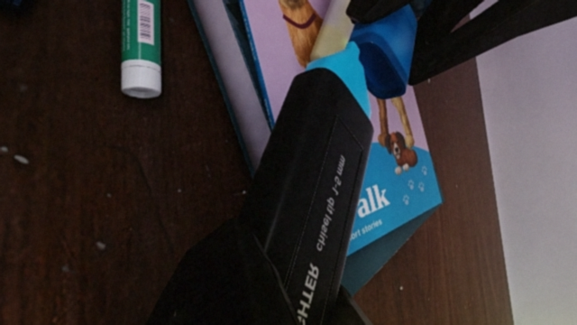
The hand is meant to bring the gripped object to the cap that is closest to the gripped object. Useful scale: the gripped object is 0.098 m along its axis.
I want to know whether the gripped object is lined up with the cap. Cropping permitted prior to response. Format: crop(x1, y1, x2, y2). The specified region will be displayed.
crop(270, 0, 470, 200)
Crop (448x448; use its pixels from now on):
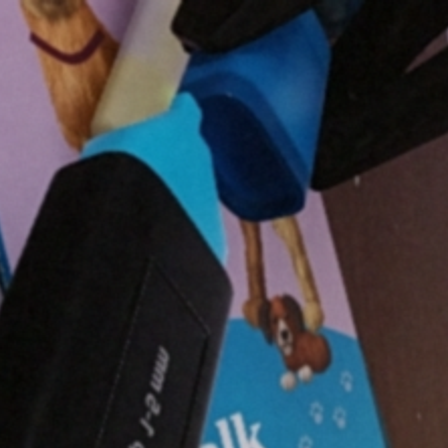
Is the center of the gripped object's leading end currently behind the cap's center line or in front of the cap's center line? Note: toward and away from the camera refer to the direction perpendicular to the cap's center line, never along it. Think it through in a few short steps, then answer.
Leading end at (189,102), cap at (238,163)
Gap along the axis ≈ 4.5 mm
Pushed straight in, it lands at (196,78)
Its miss has a component of 73.0 px toward the viewer
Scale that way ≈ 5.19 px/mm
Offset = 73.0 / 5.19 = 14.1 mm
=> in front
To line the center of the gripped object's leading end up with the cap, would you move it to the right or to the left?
right
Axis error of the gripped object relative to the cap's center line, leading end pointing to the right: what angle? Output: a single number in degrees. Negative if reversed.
-1
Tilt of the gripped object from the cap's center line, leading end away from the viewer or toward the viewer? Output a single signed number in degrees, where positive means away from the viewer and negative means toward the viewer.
6
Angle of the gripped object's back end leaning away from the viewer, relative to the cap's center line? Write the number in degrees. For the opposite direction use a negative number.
-6
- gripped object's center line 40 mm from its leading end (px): (115,342)
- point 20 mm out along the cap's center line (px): (209,271)
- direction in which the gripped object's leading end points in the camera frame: [0.29, -0.81, 0.51]
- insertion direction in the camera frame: [0.31, -0.86, 0.41]
